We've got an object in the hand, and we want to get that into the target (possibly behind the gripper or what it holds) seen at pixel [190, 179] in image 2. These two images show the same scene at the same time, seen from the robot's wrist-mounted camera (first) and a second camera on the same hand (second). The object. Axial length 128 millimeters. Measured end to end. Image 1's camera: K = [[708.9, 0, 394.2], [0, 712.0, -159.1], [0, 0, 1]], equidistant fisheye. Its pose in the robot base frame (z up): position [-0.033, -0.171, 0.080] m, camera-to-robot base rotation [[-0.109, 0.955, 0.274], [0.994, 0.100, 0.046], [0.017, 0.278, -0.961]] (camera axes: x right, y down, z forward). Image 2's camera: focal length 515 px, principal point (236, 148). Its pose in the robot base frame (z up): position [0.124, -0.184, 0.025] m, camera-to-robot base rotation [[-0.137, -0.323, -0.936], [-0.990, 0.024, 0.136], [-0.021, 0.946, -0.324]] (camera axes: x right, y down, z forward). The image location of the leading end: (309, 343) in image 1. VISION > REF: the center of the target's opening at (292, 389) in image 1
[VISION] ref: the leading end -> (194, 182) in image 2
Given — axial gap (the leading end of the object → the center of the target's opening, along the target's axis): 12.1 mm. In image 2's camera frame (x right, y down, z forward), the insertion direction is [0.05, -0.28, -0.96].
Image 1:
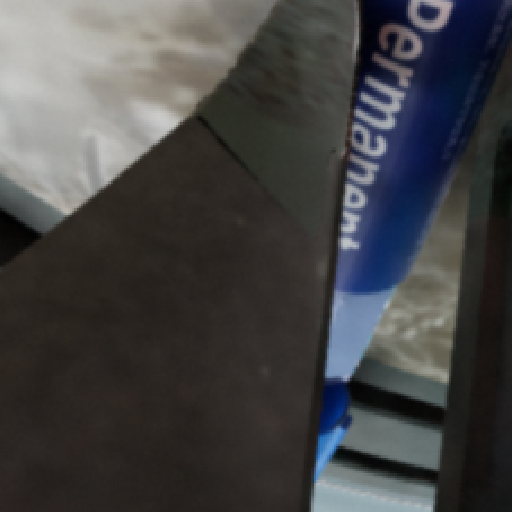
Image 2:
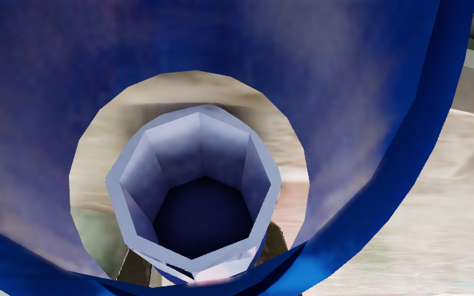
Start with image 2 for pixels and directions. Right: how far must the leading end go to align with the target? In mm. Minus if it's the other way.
0.1
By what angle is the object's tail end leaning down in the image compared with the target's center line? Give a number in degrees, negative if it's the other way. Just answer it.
1
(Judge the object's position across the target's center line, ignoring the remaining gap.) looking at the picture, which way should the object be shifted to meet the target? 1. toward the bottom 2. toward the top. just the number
1
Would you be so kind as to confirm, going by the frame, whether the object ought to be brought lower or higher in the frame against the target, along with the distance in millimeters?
Lower, 2.4 mm
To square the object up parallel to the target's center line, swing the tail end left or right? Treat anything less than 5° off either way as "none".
none
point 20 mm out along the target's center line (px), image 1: (318, 329)
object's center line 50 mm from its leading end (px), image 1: (391, 125)
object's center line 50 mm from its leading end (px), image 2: (207, 243)
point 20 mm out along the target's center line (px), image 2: (196, 217)
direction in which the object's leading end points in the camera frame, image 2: [0.03, -0.30, -0.95]
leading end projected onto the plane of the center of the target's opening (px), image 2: (189, 150)
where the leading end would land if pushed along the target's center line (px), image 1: (294, 378)
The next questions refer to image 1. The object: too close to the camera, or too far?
Too far
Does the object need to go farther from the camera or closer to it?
Closer to the camera, by 2.4 mm.
